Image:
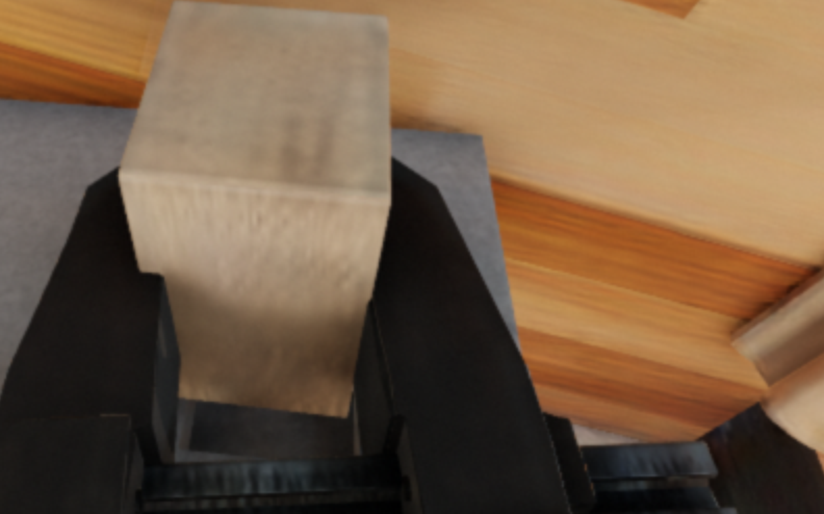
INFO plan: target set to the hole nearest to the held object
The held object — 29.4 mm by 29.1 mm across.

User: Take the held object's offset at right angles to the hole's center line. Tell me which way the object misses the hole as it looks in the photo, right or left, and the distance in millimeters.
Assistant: Left, 1.8 millimeters
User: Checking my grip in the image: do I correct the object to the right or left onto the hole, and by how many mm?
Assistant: Right, 1.8 mm
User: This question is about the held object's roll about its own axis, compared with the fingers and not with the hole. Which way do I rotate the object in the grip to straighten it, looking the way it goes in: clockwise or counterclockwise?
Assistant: counterclockwise
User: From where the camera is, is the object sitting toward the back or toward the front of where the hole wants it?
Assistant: back
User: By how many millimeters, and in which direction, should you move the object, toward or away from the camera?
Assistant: 2.0 mm toward the camera
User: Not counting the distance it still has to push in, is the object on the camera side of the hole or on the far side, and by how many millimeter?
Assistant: On the far side, 2.0 mm.
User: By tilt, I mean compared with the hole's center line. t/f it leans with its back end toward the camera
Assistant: true
